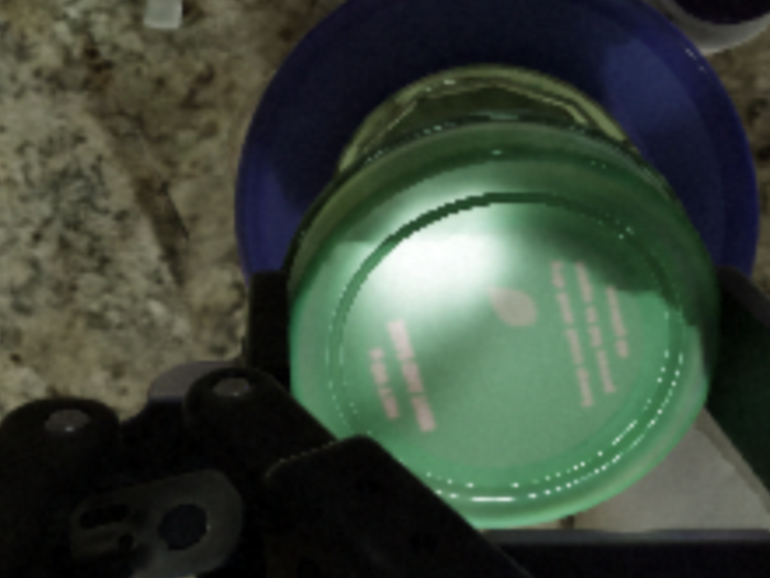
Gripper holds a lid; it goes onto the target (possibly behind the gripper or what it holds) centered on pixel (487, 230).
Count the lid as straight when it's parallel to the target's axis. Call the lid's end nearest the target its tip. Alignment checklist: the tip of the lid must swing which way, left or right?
right
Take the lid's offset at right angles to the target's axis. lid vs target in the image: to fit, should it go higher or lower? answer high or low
high
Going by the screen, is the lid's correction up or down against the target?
The correction is up on the screen.
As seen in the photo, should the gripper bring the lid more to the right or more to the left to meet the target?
It should bring it more to the right.
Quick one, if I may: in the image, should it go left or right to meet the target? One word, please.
right
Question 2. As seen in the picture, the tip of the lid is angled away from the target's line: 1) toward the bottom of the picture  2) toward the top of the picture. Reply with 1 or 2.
2
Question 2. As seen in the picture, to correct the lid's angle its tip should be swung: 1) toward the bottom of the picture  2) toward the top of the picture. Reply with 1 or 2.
1
